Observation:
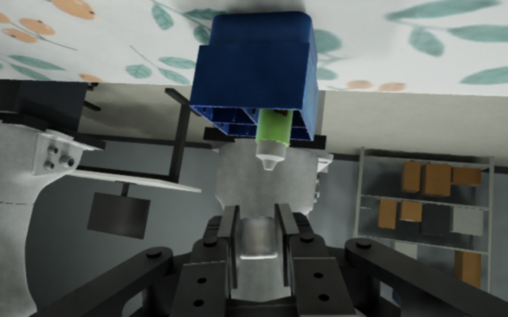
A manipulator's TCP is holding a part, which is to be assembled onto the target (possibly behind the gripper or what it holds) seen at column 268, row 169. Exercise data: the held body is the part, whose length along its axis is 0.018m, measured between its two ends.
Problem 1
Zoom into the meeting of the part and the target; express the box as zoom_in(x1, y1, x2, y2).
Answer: zoom_in(190, 160, 320, 290)
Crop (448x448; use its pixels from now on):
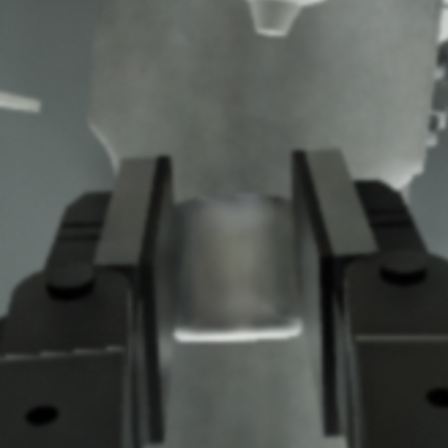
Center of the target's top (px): [271, 32]
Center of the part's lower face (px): [232, 204]
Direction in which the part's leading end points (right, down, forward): [-0.04, -0.94, 0.33]
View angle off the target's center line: 83 degrees
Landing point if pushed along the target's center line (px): [255, 27]
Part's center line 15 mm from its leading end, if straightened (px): [218, 311]
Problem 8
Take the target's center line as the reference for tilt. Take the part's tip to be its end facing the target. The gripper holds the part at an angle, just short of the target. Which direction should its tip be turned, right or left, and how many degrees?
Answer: Right, 10 degrees
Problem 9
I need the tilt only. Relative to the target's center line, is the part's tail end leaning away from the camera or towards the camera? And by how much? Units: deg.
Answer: Towards, 10 degrees
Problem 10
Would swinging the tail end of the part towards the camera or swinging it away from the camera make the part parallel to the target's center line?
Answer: Away
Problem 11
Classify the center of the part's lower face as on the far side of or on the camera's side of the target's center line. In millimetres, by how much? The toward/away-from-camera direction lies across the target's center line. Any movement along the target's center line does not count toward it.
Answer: Hard to tell from this view: somewhere between 9.0 mm to the camera's side and 5.0 mm to the far side. A closer look or another angle would help.
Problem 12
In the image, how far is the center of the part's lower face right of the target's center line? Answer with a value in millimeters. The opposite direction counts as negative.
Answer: -2.4
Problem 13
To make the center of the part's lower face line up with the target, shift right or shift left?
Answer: Right
